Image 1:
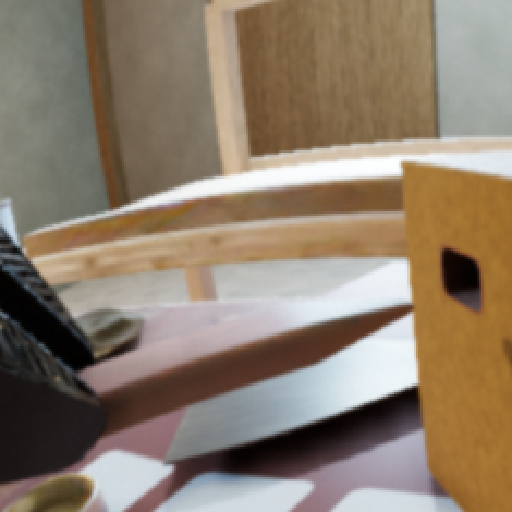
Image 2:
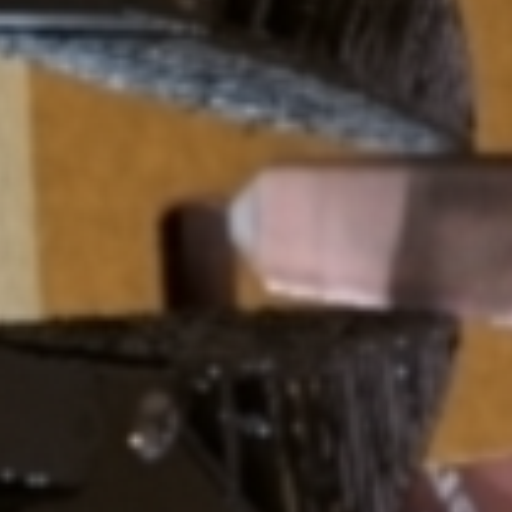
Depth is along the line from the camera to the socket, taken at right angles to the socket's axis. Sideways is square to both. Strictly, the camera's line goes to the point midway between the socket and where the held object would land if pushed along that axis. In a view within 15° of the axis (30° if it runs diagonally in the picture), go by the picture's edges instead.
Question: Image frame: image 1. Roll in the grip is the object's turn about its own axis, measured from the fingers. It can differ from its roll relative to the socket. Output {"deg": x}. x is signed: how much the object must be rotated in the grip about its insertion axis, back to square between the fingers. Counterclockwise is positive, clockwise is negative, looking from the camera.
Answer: {"deg": -4}
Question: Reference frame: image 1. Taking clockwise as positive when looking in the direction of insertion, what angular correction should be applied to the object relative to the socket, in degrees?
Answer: -5°
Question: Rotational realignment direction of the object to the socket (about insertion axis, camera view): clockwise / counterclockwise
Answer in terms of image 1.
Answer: counterclockwise
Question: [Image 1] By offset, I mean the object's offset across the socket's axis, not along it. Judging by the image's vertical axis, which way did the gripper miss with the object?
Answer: Down
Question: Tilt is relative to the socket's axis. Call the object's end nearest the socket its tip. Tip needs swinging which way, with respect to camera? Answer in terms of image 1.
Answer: Toward the camera.
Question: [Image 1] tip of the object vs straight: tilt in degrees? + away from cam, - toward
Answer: +5°
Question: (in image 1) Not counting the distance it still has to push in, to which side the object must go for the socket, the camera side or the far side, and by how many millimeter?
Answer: To the far side, 8.2 mm.
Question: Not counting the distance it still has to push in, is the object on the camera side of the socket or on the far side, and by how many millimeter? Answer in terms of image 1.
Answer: On the camera side, 8.2 mm.
